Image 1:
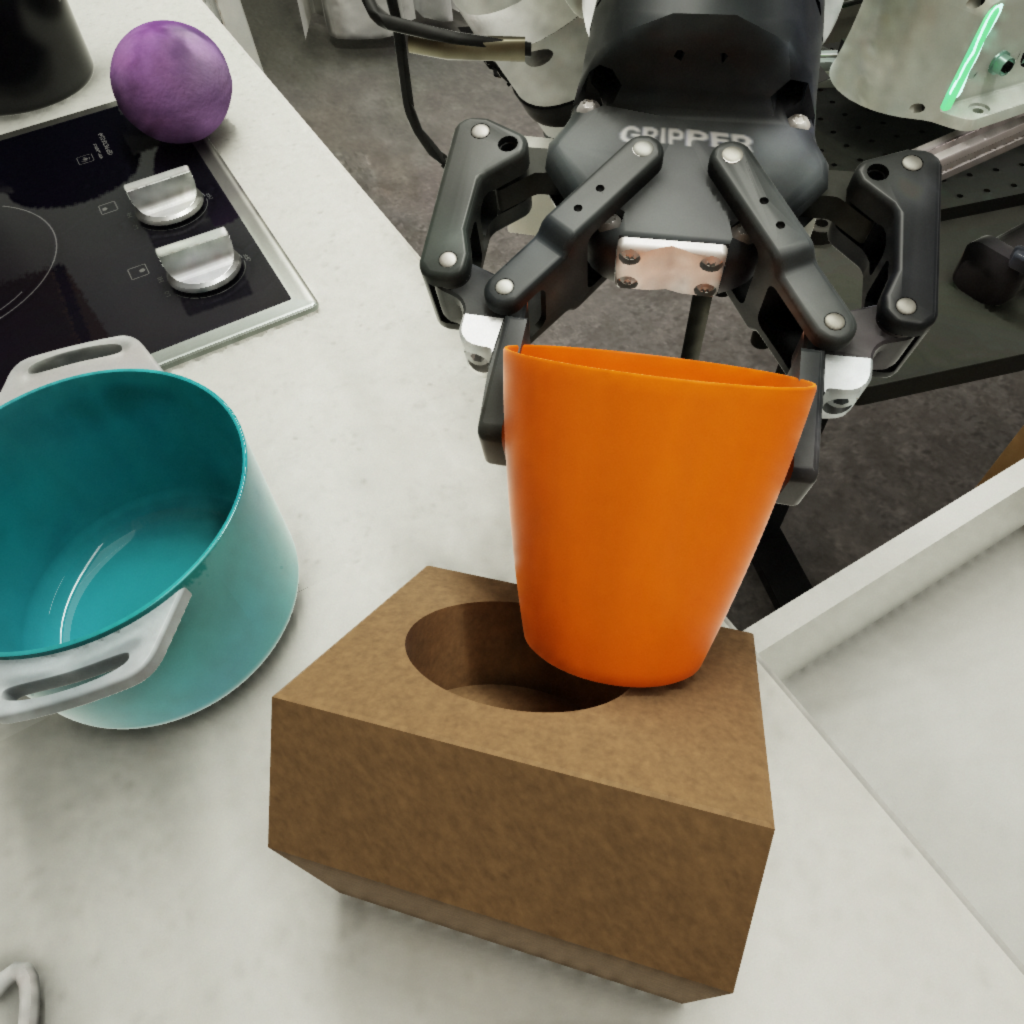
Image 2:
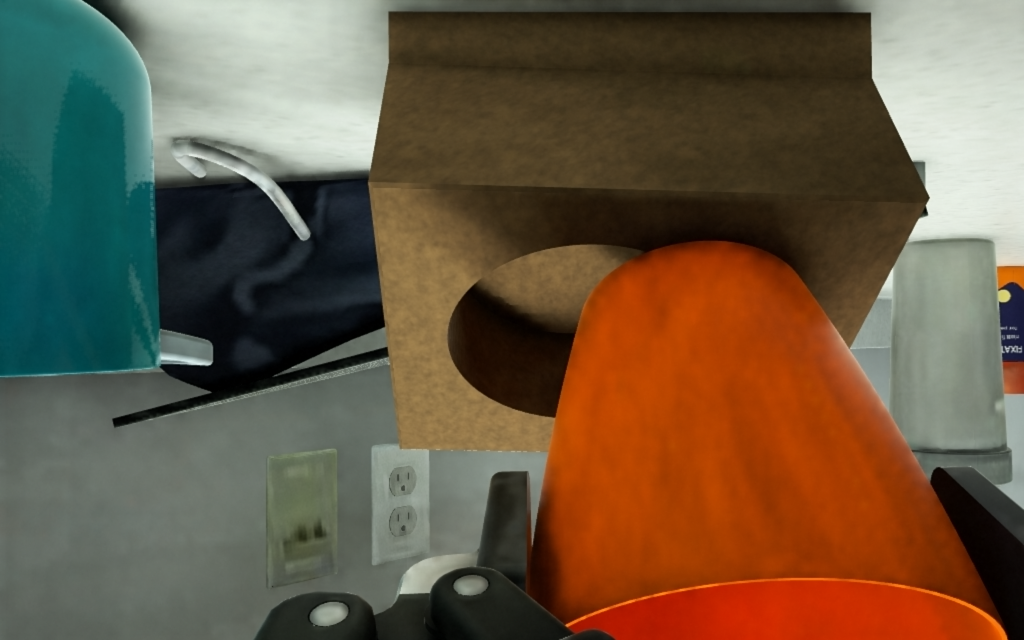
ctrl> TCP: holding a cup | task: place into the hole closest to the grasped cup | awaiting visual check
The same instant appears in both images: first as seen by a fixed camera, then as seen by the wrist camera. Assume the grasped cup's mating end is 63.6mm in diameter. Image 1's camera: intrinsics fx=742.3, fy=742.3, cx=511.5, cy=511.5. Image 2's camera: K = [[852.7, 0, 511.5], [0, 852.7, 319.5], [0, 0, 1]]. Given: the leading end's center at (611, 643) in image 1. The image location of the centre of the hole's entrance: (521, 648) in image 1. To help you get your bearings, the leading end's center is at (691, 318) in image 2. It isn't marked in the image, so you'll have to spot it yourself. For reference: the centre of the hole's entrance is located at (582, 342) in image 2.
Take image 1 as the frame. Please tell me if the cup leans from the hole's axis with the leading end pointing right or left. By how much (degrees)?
1 degree right
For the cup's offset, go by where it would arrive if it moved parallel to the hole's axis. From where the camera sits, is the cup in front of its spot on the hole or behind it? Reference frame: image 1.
behind
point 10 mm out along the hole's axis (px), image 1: (525, 616)
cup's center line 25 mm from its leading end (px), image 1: (624, 561)
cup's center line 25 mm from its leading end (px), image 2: (706, 409)
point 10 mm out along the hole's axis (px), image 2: (584, 375)
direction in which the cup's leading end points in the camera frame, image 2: [0.01, -0.75, 0.66]
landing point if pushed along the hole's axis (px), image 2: (690, 312)
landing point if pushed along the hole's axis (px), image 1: (610, 650)
